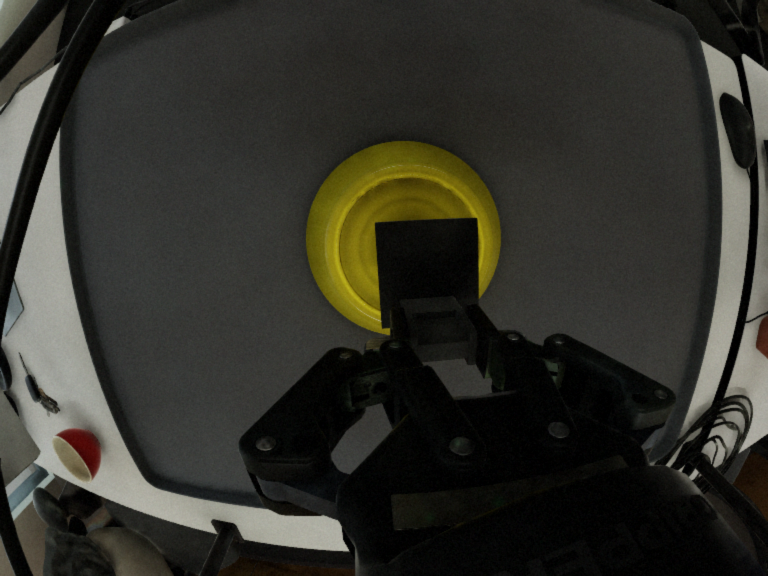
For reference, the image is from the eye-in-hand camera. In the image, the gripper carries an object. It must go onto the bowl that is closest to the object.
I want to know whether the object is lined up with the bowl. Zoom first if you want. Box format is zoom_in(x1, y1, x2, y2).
zoom_in(280, 100, 610, 430)
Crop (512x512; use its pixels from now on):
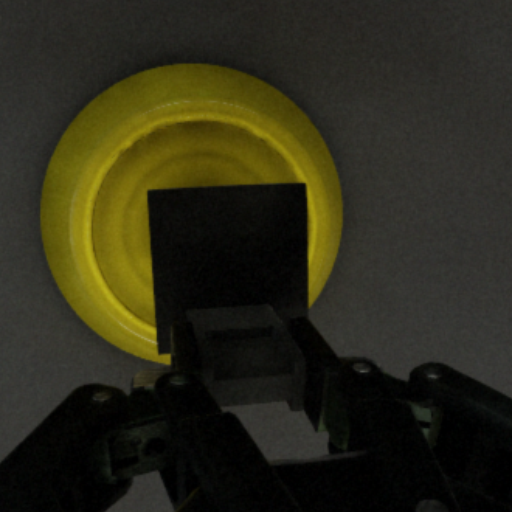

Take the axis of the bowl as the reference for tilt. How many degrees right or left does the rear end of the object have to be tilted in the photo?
2° left.

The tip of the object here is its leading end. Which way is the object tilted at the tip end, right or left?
Left
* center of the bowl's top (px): [201, 231]

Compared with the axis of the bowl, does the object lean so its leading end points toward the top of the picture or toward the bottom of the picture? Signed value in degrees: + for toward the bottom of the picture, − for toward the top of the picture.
-4

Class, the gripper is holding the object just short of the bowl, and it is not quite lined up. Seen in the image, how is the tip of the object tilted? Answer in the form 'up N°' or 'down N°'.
up 4°
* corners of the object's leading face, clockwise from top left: [146, 189], [304, 182], [302, 335], [157, 346]
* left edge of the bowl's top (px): [69, 231]

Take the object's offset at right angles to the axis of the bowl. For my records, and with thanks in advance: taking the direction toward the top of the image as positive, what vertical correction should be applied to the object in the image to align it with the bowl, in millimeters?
+7.7 mm

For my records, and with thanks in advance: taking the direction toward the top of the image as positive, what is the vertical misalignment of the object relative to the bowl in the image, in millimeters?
-7.7 mm

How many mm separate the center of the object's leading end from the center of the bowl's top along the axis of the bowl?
Hard to tell when looking along the axis: about 28 to 53 mm. A side view would help.
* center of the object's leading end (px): [229, 266]
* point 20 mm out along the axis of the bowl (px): [204, 237]
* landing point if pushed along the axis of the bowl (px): [218, 248]
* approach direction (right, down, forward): [0.01, -0.24, 0.97]
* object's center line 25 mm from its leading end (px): [241, 286]
